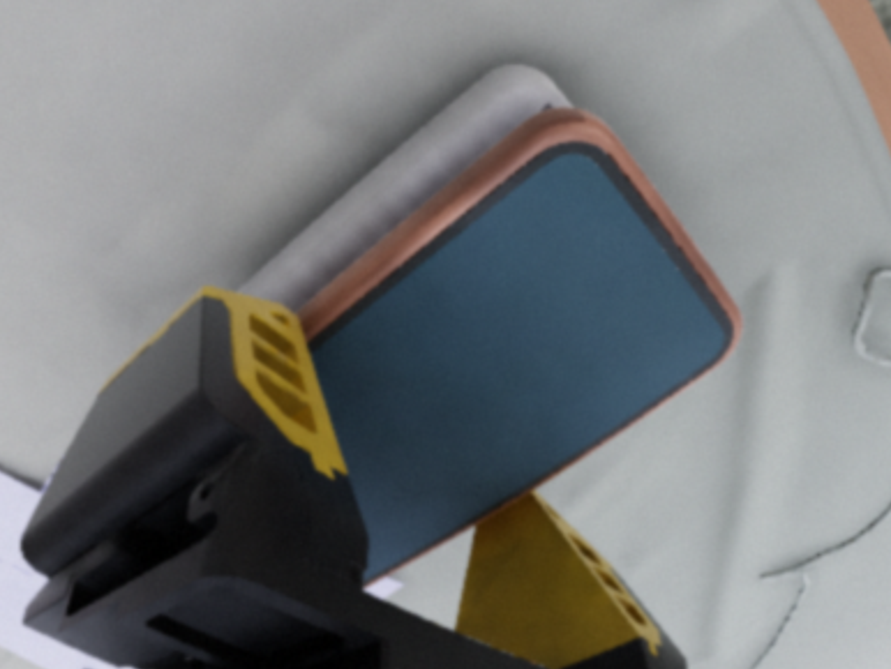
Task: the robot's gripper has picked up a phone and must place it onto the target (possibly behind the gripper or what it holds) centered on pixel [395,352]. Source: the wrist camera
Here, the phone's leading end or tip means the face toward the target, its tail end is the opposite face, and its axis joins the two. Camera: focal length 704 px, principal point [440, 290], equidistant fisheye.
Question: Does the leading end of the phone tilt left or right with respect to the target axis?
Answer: Left
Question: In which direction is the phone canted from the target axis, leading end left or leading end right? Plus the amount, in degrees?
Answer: 4 deg left
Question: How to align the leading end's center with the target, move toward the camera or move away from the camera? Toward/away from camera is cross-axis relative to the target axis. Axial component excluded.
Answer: Toward
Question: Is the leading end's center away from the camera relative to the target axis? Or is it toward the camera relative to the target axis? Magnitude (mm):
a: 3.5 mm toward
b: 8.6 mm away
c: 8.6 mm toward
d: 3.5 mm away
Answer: b
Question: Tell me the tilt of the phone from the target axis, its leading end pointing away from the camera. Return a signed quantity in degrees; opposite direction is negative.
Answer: -1
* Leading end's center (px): [398, 416]
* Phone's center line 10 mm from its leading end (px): [401, 445]
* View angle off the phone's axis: 45 deg
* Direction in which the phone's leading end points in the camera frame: [-0.12, -0.56, 0.82]
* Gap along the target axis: 14.8 mm
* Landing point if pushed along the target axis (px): [397, 378]
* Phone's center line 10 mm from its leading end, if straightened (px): [398, 445]
